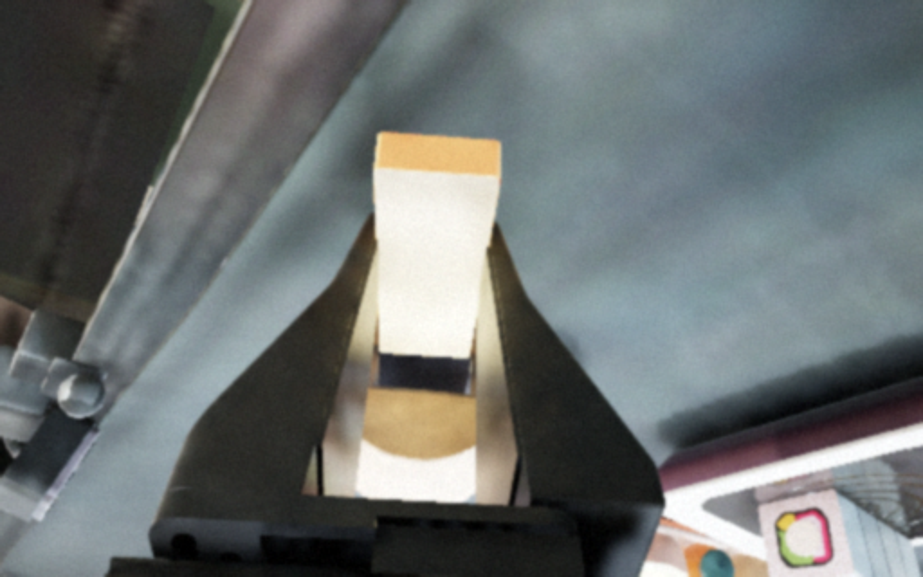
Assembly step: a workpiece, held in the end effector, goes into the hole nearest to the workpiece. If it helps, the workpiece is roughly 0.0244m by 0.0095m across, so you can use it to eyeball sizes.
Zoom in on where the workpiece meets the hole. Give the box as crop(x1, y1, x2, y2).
crop(200, 30, 570, 400)
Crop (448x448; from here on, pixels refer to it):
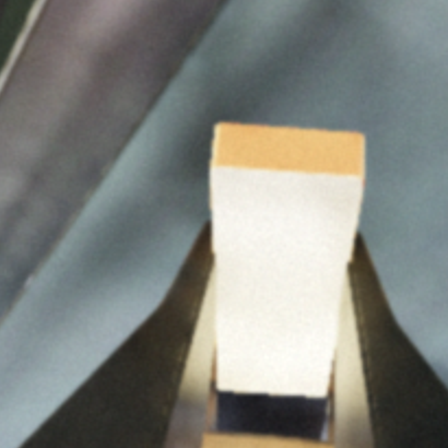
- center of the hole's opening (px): (271, 412)
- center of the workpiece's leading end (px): (273, 375)
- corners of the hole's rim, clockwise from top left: (216, 384), (329, 395), (327, 440), (210, 430)
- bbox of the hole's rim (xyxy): [210, 384, 329, 440]
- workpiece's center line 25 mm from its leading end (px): (277, 316)
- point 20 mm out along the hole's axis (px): (275, 367)
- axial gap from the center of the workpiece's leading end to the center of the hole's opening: 9.4 mm
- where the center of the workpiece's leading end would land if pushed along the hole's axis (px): (271, 396)

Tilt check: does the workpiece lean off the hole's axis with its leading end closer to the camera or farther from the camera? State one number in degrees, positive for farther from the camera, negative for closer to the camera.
2

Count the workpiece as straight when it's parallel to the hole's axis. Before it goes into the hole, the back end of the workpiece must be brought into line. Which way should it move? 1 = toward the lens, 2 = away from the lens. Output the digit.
2

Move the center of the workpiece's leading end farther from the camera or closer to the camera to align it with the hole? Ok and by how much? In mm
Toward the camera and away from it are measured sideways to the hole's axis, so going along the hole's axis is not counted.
4.3 mm closer

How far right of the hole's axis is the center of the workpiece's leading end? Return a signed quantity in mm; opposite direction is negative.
-0.4

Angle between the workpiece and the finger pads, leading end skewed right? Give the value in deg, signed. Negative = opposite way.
0
